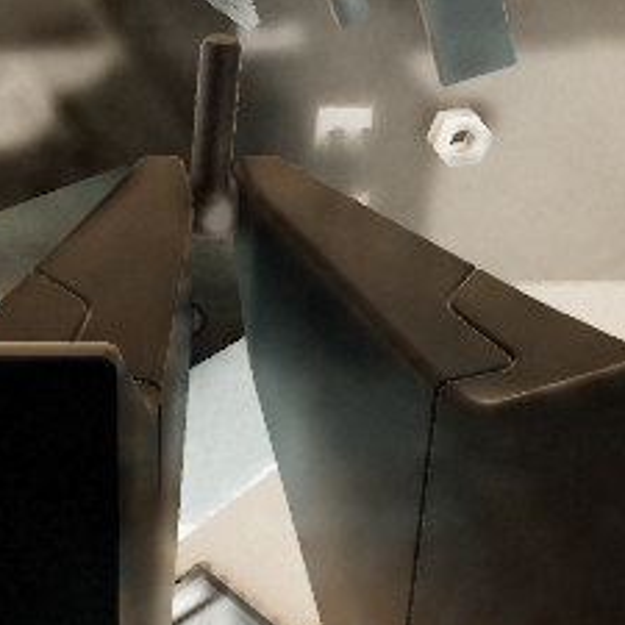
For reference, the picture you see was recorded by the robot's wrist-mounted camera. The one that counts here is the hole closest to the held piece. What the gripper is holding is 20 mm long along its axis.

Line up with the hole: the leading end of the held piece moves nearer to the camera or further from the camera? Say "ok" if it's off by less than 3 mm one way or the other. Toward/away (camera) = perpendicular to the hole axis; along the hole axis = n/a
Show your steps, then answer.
Leading end at (206, 225), hole at (162, 316)
Gap along the axis ≈ 8.9 mm
Pushed straight in, it lands at (199, 301)
Its miss has a component of 19.0 px further from the camera
Scale that way ≈ 4.97 px/mm
Offset = 19.0 / 4.97 = 3.8 mm
Answer: nearer
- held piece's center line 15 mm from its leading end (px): (217, 89)
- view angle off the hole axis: 59°
